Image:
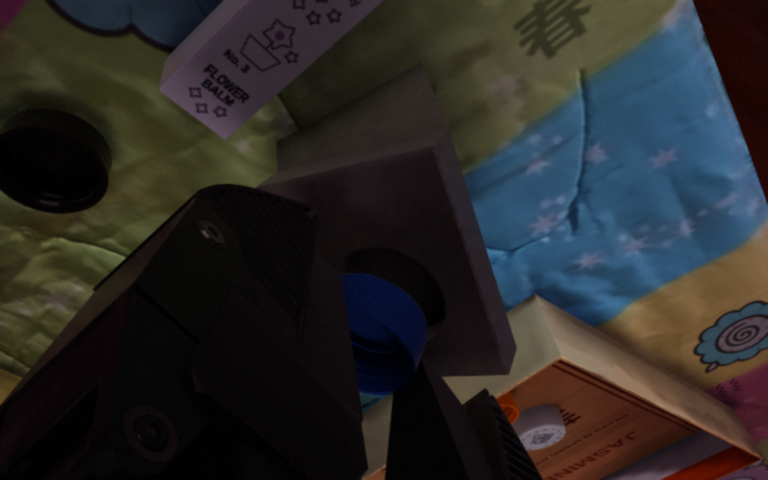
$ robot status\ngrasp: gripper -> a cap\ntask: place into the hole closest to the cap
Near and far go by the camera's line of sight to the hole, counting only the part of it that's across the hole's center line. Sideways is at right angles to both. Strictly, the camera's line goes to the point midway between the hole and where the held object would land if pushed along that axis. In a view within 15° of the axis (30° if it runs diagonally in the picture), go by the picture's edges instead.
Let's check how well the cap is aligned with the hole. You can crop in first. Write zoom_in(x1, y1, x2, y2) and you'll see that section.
zoom_in(280, 170, 490, 380)
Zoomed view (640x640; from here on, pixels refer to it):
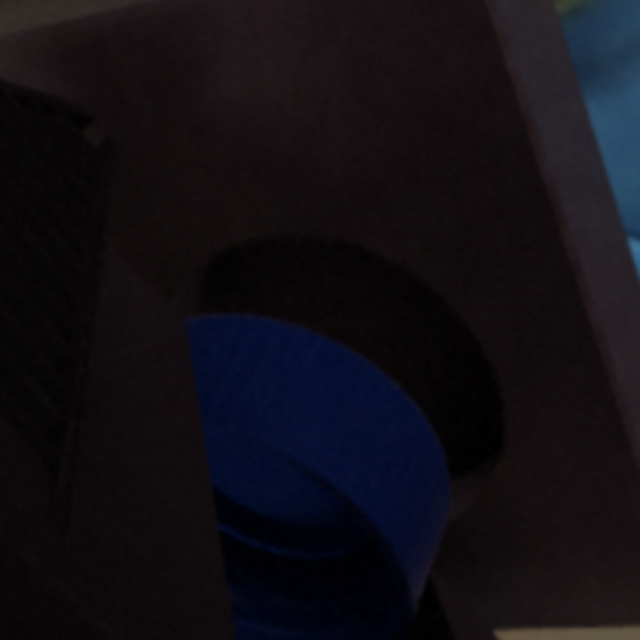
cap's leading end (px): [286, 438]
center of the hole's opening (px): [328, 393]
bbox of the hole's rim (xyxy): [165, 234, 503, 539]
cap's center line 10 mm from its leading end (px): [244, 523]
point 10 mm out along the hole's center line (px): [287, 455]
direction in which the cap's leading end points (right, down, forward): [0.34, -0.61, 0.71]
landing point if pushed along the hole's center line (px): [328, 375]

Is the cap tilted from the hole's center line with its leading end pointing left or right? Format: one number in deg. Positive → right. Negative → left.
-5

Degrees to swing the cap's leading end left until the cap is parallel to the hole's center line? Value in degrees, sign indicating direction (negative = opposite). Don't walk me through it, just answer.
-5

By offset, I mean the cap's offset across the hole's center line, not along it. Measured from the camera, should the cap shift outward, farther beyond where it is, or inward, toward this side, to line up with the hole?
Outward

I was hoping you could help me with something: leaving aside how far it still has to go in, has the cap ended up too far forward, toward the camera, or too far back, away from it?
forward

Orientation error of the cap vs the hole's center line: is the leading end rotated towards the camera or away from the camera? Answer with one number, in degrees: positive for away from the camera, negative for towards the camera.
-8

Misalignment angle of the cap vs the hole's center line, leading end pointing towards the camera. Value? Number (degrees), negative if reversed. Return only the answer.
8
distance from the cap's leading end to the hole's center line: 2 mm
